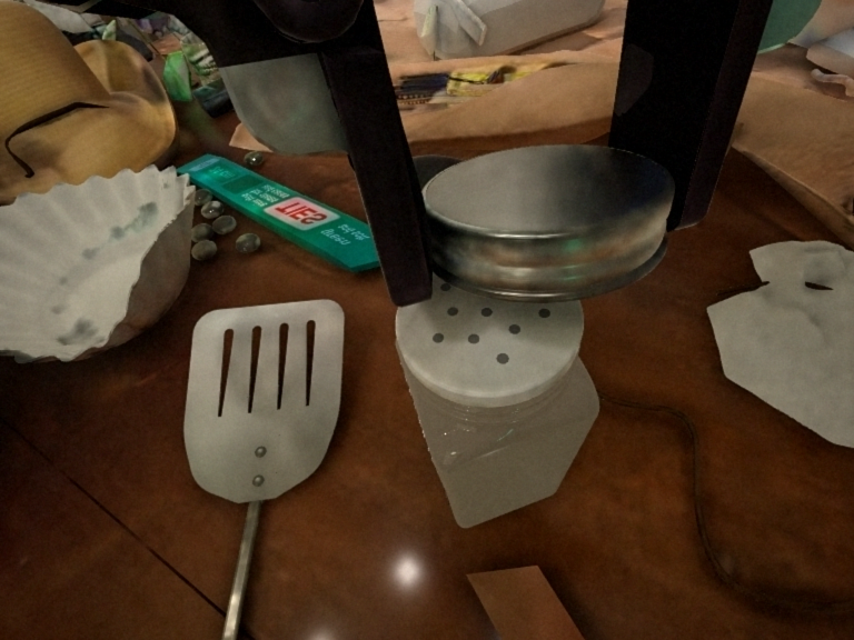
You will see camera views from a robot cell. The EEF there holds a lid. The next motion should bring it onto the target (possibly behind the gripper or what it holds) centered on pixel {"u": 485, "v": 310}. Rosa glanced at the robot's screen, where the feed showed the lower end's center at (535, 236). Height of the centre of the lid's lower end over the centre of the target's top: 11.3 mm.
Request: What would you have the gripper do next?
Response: Tilt the lid's top 3° right and 14° to the near side, pivoting on its lower end. Shift the lid 9 mm left and 10 mm to the near side. Then push it straight on.
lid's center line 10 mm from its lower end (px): (536, 186)
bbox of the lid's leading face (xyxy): [423, 192, 666, 305]
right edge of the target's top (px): (585, 313)
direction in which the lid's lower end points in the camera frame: [0.15, 0.78, 0.61]
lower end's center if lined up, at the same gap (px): (484, 272)
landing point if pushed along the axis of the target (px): (531, 276)
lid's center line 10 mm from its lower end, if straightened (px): (539, 192)
